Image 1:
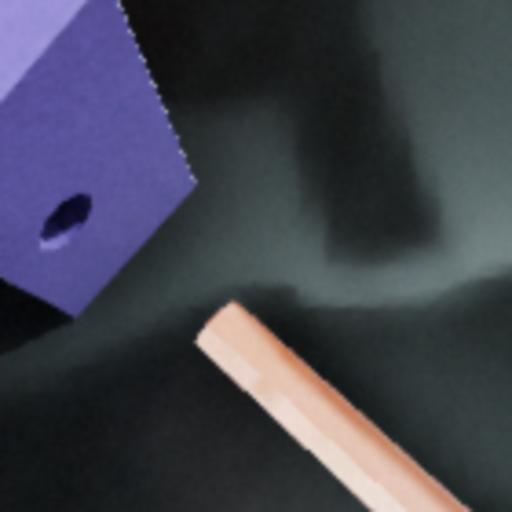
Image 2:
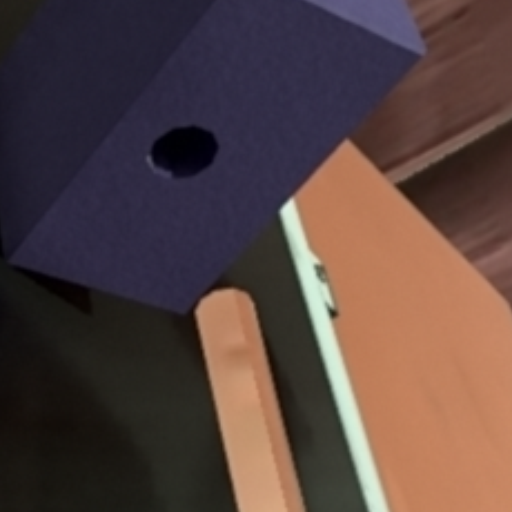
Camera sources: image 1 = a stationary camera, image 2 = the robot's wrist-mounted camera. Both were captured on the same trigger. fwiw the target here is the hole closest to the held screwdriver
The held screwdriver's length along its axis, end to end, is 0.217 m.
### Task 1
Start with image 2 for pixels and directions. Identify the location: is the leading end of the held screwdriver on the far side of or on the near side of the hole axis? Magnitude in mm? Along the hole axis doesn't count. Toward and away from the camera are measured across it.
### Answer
Far side, 4 mm

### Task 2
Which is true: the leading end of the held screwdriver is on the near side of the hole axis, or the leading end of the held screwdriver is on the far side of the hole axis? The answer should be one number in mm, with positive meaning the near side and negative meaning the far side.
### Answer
-4

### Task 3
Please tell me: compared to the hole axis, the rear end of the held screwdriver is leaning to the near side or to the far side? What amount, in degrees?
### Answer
Near side, 2°
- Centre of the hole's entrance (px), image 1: (65, 222)
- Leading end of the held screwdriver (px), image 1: (215, 322)
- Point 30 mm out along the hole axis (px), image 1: (272, 412)
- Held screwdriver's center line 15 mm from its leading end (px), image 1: (325, 424)
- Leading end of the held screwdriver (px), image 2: (224, 307)
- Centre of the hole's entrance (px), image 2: (183, 152)
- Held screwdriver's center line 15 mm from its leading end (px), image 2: (253, 420)
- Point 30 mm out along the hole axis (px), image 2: (238, 365)
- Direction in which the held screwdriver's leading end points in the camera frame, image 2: [-0.23, -0.73, 0.64]
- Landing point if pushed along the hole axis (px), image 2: (190, 177)
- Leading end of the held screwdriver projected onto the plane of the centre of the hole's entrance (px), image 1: (91, 211)
